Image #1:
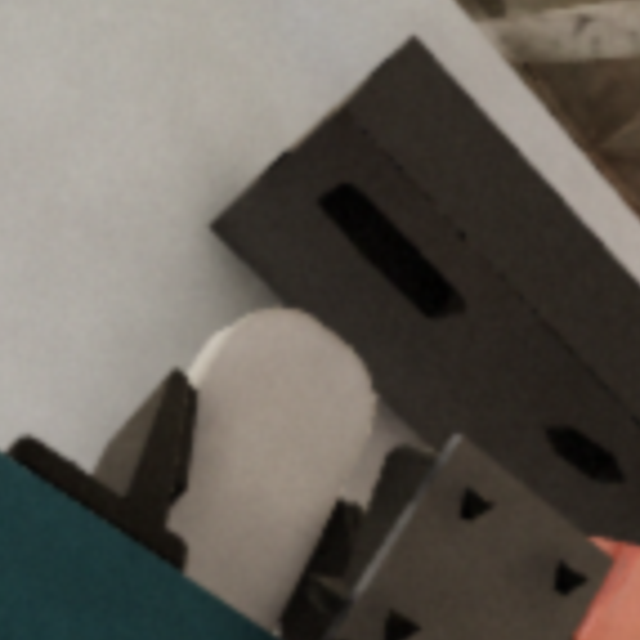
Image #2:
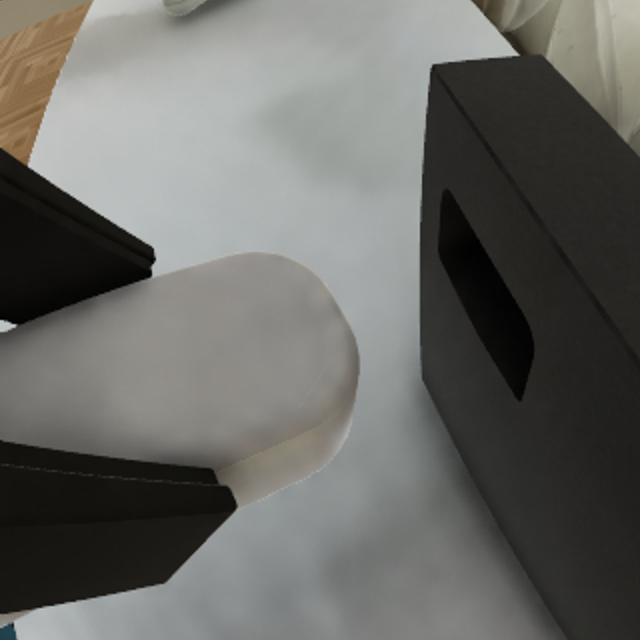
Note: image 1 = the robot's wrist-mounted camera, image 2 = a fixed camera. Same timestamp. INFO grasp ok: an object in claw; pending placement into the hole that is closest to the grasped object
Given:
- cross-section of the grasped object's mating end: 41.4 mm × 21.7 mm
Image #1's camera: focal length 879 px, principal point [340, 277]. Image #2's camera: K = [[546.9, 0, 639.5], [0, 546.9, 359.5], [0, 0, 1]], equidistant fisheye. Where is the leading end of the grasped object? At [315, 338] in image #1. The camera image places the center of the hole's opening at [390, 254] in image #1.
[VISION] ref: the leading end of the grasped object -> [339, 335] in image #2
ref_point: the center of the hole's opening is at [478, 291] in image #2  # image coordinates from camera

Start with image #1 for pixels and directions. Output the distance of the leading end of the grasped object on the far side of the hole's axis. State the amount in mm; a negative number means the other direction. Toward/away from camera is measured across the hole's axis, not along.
-0.3

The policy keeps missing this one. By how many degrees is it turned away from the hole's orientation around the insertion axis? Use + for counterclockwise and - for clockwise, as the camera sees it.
-1.8°

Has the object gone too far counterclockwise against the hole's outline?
No

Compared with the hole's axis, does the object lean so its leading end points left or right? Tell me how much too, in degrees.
Left, 10.7°

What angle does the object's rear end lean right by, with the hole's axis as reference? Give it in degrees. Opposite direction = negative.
10.7

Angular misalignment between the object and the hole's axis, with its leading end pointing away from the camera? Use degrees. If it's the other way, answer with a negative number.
10.7

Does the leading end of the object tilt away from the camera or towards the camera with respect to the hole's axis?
Away
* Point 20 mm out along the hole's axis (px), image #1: [342, 309]
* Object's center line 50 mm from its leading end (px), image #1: [215, 519]
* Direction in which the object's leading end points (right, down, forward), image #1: [0.42, -0.74, 0.53]
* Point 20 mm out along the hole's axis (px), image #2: [388, 320]
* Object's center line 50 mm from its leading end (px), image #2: [99, 427]
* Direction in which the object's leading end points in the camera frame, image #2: [0.61, -0.31, 0.73]
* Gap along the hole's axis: 30.5 mm
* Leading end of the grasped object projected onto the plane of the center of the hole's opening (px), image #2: [477, 289]
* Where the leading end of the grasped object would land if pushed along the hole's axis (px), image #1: [390, 253]

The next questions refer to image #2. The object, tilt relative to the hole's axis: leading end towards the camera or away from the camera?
Away

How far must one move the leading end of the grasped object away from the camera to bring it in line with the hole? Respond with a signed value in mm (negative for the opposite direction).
0.0

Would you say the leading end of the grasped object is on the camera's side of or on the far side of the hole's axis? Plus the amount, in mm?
0.0 mm
